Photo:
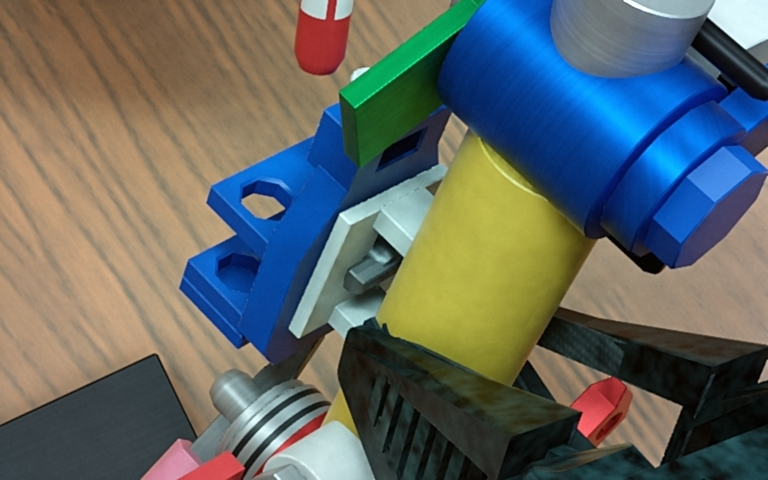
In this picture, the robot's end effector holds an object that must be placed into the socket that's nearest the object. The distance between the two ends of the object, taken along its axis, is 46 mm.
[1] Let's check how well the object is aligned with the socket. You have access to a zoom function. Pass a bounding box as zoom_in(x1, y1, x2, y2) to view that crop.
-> zoom_in(110, 0, 460, 350)
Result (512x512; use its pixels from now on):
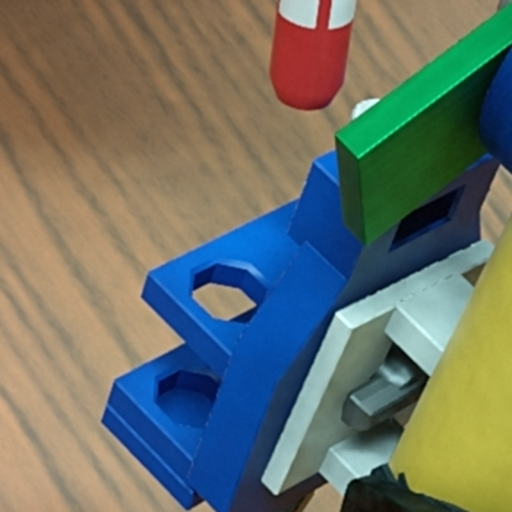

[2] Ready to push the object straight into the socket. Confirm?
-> No. Swing the object's rear end 11° right and 8° towards the camera, pivoting on its leading end. Then push it straight in.
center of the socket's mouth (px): (231, 290)
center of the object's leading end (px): (303, 97)
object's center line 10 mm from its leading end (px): (313, 23)
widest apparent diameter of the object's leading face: 66 px
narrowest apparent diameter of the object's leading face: 34 px
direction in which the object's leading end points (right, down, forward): [-0.14, 0.80, 0.59]
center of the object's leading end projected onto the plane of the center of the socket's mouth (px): (231, 290)
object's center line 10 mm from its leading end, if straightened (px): (326, 34)
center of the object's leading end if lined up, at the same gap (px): (302, 96)
